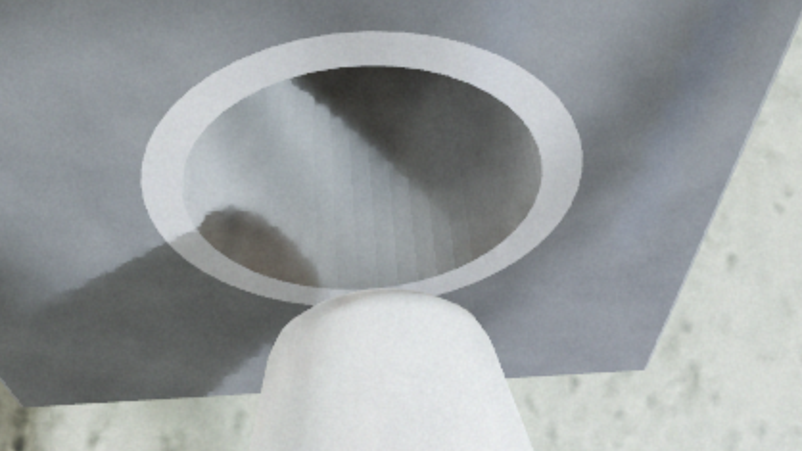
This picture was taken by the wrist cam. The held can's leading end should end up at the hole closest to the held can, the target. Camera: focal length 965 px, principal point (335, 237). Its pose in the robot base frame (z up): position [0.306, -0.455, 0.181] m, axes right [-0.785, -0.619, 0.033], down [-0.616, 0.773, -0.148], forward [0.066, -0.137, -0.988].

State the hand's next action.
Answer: It's lined up and straight, so push it straight in.
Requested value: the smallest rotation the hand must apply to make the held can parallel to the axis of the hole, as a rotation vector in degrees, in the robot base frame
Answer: [1, 1, -1]
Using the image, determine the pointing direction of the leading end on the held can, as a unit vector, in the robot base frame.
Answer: [0.59, -0.69, -0.43]
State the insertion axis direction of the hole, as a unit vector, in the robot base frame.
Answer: [0.57, -0.69, -0.44]
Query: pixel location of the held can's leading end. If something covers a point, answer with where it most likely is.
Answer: (376, 327)
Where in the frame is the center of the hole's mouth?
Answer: (361, 194)
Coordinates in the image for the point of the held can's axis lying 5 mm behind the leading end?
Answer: (381, 382)
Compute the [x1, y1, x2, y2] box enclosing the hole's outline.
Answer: [182, 65, 541, 289]
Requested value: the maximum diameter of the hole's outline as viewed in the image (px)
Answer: 361 px
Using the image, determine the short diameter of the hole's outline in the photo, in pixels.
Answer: 222 px
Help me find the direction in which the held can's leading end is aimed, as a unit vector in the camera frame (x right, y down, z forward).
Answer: [-0.05, -0.83, 0.55]
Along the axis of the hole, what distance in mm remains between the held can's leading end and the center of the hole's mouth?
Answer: 14.3 mm
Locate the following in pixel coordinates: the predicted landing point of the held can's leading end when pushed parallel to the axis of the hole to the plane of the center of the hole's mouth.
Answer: (367, 191)
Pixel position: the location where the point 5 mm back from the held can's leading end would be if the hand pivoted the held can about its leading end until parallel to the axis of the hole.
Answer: (380, 381)
